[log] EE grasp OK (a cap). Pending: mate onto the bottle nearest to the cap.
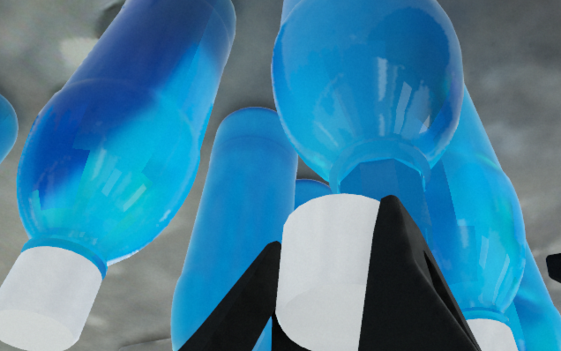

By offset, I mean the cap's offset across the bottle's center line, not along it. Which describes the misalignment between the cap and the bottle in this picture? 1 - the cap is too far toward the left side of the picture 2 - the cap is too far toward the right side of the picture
1
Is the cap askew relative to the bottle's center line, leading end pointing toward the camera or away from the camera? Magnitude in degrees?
away, 2 degrees
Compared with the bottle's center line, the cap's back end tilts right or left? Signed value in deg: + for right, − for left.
-1
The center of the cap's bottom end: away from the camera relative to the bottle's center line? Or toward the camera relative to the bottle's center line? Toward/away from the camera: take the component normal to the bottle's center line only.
toward
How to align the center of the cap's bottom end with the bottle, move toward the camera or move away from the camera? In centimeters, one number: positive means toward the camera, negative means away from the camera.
-0.94
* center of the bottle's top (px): (388, 243)
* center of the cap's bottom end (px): (342, 236)
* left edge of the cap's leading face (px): (283, 240)
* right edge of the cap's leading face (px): (403, 232)
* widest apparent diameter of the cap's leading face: 121 px
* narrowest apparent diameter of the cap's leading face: 80 px
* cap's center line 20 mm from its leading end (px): (345, 306)
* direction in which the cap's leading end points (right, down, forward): [0.04, -0.62, 0.79]
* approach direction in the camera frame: [0.03, -0.64, 0.77]
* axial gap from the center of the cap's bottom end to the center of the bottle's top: 0.44 cm
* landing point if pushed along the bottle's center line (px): (341, 223)
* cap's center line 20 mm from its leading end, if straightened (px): (346, 308)
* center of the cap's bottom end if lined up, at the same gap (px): (390, 256)
